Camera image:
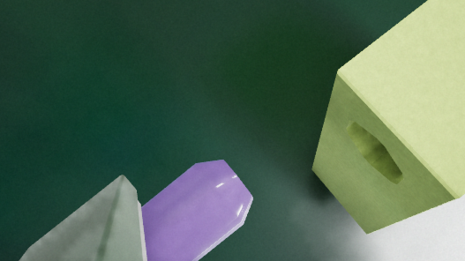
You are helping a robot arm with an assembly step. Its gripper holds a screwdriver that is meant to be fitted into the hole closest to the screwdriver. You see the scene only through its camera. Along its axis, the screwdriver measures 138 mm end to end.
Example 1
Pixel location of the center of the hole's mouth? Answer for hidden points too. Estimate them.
[373, 152]

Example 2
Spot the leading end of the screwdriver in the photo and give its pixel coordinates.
[238, 179]

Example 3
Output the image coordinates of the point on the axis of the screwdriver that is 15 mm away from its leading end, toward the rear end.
[181, 224]

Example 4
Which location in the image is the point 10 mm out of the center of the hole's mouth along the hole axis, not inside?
[338, 181]

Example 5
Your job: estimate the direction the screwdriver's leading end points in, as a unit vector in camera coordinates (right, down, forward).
[0.78, -0.61, 0.14]

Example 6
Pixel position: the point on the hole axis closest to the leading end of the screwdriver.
[277, 230]

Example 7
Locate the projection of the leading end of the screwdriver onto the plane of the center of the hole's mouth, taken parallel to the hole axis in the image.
[335, 102]
